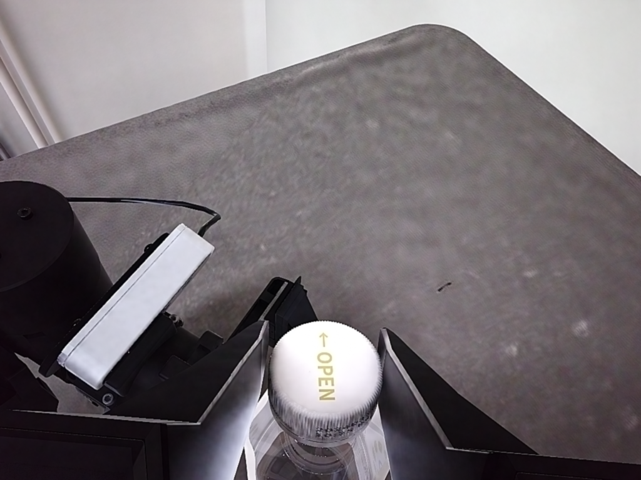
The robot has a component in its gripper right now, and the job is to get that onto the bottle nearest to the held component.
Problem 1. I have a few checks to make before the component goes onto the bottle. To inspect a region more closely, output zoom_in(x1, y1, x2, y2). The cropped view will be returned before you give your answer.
zoom_in(230, 290, 420, 480)
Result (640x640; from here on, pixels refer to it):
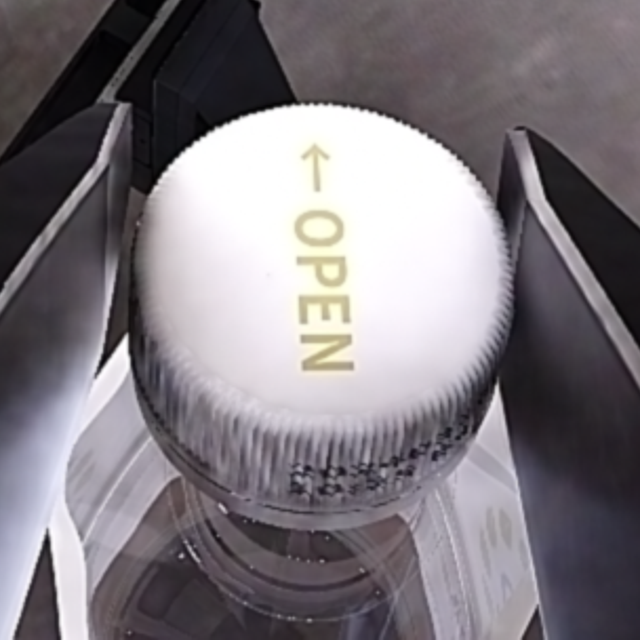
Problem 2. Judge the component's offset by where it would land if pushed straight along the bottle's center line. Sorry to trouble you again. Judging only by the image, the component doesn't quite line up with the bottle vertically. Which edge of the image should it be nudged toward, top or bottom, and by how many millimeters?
Top, 1.5 mm
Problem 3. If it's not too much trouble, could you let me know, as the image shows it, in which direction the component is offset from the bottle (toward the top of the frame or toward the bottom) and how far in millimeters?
Toward the bottom of the frame, 1.5 mm
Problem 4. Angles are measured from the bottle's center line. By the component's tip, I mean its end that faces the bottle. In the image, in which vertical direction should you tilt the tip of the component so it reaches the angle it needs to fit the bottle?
Up
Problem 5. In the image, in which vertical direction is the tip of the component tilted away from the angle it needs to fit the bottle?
Down
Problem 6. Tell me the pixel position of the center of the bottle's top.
(318,430)
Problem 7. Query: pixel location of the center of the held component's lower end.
(311,353)
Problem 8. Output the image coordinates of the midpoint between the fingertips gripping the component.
(325,163)
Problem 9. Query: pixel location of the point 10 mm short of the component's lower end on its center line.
(320,288)
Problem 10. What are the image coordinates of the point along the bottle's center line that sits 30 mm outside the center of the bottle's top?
(339,342)
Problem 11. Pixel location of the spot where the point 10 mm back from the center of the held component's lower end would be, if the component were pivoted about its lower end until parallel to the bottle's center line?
(318,316)
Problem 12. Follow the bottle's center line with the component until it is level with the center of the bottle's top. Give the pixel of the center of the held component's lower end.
(294,445)
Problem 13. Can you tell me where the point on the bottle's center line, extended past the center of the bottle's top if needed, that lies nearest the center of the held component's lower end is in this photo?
(341,335)
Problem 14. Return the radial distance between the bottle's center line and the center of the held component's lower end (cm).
0.29
